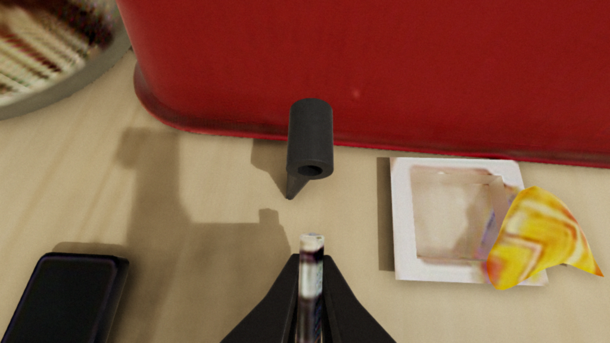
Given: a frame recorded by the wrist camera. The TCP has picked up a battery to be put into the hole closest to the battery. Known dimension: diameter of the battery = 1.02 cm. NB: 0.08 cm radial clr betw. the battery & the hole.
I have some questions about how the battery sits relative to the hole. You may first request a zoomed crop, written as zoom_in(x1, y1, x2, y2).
zoom_in(210, 110, 430, 330)
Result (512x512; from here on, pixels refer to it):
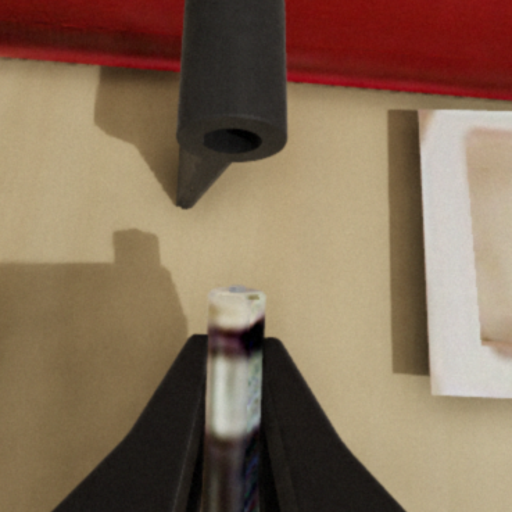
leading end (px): (237, 286)
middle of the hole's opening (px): (231, 141)
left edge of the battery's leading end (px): (208, 284)
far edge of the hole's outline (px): (231, 153)
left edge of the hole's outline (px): (201, 141)
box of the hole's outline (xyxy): [201, 128, 261, 153]
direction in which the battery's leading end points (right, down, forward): [0.04, -1.00, 0.07]
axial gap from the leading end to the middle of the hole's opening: 28.5 mm
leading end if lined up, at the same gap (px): (228, 286)
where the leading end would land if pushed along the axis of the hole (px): (239, 141)
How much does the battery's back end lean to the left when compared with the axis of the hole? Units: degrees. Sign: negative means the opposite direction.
1
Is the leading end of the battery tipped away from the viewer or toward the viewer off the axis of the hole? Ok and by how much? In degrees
20° toward
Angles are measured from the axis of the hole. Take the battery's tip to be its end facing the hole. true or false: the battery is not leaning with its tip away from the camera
true
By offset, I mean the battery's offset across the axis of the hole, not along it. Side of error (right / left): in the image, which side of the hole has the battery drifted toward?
Right
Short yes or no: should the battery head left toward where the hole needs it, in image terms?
Yes
